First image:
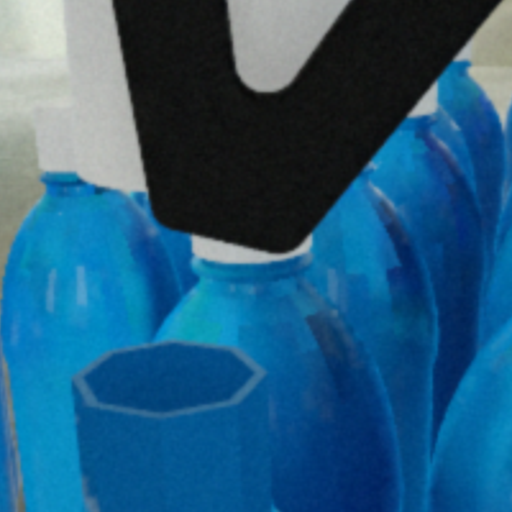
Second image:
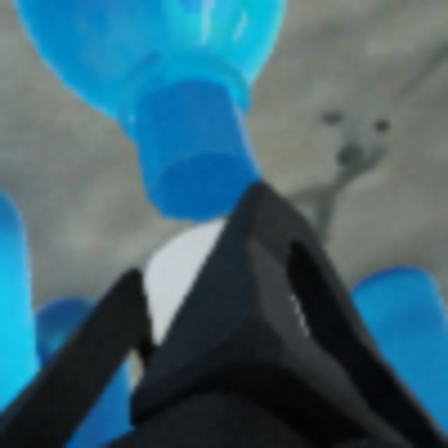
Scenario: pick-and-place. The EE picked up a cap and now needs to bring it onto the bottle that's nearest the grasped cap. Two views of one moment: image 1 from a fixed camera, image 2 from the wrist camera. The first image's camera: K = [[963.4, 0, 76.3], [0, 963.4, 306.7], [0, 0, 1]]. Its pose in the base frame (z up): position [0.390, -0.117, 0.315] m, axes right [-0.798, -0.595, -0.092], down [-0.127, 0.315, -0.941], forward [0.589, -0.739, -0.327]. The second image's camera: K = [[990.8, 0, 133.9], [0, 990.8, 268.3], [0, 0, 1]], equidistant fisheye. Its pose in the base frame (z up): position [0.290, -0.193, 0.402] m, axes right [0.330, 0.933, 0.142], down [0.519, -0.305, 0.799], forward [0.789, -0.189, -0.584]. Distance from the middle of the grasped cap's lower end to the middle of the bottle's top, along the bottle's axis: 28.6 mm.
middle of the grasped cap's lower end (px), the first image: [210, 161]
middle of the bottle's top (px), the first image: [167, 375]
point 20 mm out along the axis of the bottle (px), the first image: [157, 226]
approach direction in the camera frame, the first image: [0.09, 0.94, 0.33]
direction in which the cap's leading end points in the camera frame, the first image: [0.08, 0.94, 0.33]
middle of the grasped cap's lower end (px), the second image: [223, 270]
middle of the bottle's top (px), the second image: [204, 186]
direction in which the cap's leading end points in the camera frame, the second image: [-0.14, -0.79, 0.59]
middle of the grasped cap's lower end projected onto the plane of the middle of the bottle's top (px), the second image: [196, 161]
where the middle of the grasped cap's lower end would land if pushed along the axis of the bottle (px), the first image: [221, 388]
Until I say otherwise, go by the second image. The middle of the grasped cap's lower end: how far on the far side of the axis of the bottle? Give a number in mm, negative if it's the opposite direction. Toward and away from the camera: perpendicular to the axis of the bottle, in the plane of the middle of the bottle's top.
-8.3
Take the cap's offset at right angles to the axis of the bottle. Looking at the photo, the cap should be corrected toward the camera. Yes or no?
No
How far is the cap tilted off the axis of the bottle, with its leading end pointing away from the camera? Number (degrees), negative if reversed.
1
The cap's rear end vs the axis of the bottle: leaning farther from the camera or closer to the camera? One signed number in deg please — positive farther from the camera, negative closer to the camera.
-1
